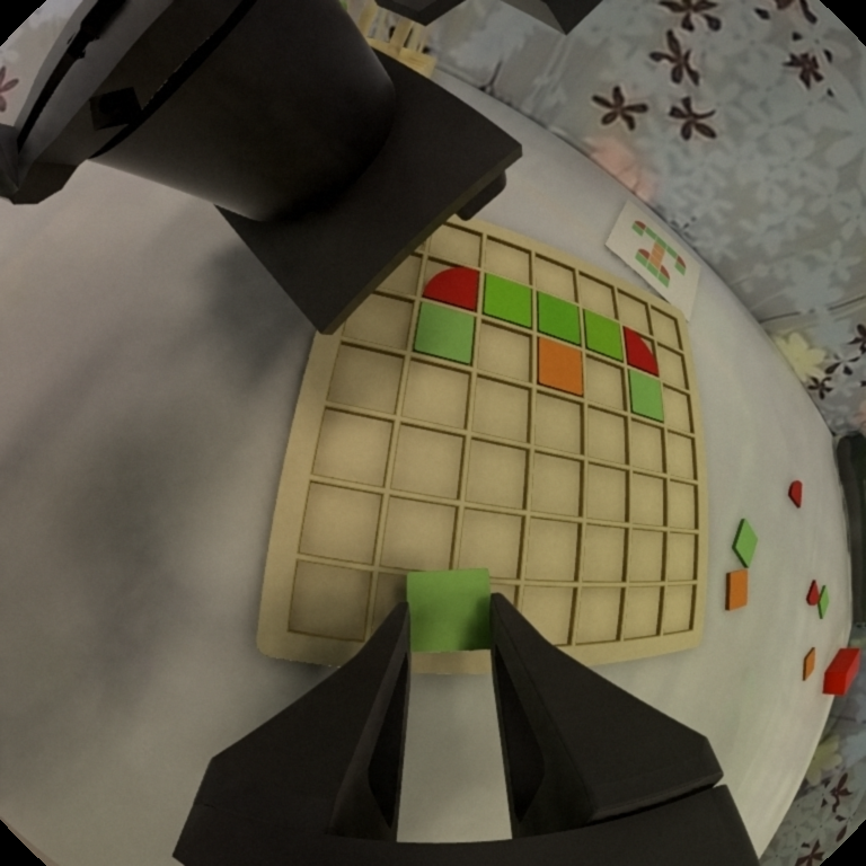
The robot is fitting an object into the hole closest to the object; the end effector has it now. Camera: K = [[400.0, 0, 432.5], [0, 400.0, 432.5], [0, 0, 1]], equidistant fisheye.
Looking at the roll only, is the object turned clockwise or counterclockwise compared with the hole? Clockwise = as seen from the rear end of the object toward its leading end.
counterclockwise
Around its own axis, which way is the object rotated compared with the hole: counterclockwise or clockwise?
counterclockwise
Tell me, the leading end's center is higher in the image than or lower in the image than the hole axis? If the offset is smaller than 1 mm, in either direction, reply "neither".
higher
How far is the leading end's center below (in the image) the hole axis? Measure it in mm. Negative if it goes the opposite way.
-4
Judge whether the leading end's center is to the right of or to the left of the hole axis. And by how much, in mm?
right, 5 mm
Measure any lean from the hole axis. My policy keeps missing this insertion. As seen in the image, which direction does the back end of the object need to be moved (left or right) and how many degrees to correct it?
Right, 21.6 degrees
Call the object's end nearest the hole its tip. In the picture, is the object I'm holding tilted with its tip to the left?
No
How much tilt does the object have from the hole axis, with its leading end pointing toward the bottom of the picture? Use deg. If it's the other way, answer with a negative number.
+17.0
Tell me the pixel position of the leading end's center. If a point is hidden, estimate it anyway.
(449, 611)
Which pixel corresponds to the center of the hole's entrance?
(411, 611)
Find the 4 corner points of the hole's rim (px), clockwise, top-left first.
(379, 572), (450, 580), (442, 647), (370, 642)
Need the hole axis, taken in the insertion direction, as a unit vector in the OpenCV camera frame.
[-0.29, 0.26, 0.92]
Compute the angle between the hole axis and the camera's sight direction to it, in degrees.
16.7°
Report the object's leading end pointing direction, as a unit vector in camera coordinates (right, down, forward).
[0.10, 0.54, 0.83]
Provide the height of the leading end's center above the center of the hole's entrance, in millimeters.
27 mm
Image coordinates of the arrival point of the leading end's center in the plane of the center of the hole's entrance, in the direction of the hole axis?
(425, 600)
